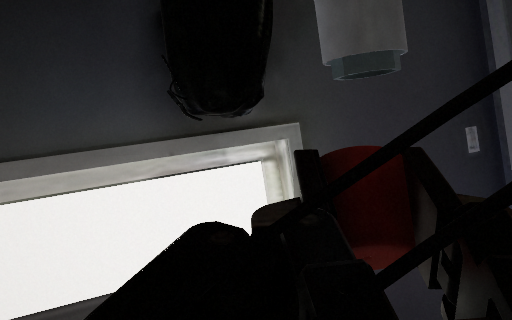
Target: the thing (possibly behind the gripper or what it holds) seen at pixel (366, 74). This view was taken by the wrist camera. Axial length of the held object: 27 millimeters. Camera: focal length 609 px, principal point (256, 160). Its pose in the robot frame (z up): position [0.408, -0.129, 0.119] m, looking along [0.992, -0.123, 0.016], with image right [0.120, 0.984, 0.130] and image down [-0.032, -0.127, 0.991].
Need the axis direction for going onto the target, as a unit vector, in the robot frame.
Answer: [0.00, 0.00, -1.00]
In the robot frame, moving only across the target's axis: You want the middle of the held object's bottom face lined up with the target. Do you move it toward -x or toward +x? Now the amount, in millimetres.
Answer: Unclear from this view: probably between 3.0 mm -x and 7.0 mm +x. A closer look or another angle would help.
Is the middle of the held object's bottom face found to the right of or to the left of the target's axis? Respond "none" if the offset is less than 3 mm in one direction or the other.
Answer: left
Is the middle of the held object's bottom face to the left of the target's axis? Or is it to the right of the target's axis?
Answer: left
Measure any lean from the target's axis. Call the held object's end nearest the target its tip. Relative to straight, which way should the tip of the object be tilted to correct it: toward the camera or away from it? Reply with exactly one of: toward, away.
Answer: toward
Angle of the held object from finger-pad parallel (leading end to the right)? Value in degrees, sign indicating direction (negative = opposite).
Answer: 0
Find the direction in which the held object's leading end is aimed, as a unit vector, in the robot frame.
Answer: [0.47, 0.02, -0.88]
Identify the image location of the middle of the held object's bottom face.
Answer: (356, 167)
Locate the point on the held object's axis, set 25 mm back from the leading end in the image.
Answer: (367, 253)
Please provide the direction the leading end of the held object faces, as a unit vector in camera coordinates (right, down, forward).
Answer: [-0.04, -0.89, 0.45]
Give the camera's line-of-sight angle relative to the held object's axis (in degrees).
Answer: 65°
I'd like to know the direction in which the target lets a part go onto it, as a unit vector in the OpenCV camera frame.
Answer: [-0.13, -0.99, -0.02]
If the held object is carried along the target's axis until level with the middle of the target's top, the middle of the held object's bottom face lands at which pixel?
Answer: (345, 77)
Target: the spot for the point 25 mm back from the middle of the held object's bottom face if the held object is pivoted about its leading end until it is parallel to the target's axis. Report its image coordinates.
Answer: (367, 255)
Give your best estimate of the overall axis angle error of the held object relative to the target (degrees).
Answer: 28°
